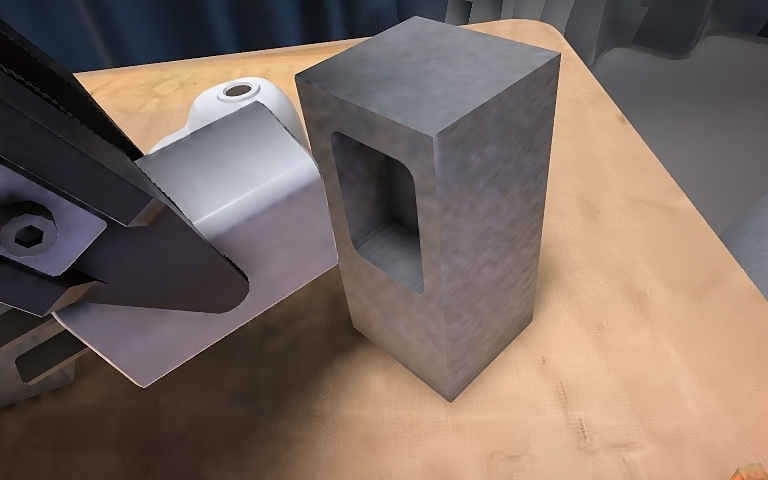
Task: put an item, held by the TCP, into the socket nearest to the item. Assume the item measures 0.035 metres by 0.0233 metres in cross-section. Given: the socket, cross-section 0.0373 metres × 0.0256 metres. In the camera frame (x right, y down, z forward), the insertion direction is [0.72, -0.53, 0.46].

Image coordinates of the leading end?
[303, 186]
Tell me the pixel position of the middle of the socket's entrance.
[378, 216]
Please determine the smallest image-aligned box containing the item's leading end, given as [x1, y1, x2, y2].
[256, 90, 343, 267]
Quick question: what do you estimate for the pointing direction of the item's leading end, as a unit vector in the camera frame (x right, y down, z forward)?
[0.80, -0.52, 0.31]
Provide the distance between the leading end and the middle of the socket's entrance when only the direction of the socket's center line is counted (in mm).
12.4 mm
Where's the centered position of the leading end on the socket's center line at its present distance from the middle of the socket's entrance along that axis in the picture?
[336, 245]
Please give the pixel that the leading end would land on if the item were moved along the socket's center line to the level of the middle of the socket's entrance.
[347, 159]
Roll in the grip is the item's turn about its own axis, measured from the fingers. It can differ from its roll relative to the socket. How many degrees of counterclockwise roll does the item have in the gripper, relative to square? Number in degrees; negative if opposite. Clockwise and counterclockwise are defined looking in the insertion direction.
-13
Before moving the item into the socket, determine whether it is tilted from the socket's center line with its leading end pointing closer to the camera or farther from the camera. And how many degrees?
Closer, 10°
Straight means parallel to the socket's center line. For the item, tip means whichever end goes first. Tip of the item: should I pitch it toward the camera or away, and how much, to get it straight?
Away, 10°
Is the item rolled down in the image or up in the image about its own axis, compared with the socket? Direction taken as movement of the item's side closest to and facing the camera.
Down
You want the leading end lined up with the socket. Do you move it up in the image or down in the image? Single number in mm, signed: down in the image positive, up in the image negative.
14.2
